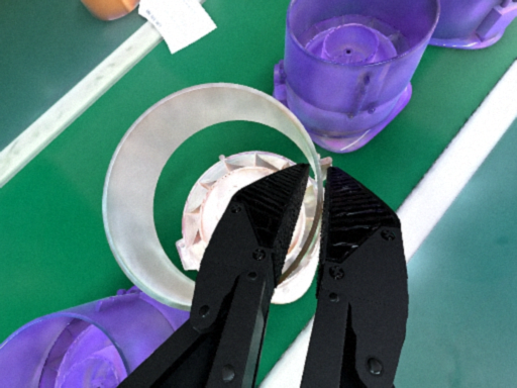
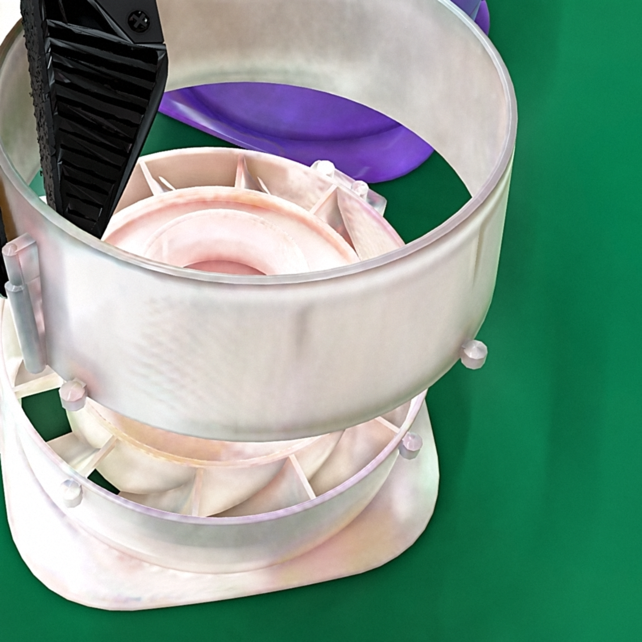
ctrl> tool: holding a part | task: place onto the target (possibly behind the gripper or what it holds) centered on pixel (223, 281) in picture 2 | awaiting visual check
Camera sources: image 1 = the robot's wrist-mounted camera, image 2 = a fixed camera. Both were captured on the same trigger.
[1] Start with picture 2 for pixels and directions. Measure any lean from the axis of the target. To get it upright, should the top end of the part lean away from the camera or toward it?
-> toward

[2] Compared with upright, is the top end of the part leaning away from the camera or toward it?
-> away

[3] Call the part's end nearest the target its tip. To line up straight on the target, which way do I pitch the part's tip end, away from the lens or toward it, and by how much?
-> Away from the lens, 7.4°

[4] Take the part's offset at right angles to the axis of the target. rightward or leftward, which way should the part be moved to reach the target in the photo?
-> leftward

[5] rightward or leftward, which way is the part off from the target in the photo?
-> rightward

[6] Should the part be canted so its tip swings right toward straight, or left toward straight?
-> Left

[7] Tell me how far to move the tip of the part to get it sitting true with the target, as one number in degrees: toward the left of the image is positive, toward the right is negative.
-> 3.1°

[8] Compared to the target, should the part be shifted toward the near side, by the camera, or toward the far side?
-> Toward the near side, 1 mm.

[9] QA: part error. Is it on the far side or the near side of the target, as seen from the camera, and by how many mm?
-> Far side, 1 mm

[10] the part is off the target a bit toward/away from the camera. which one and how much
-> away, 1 mm
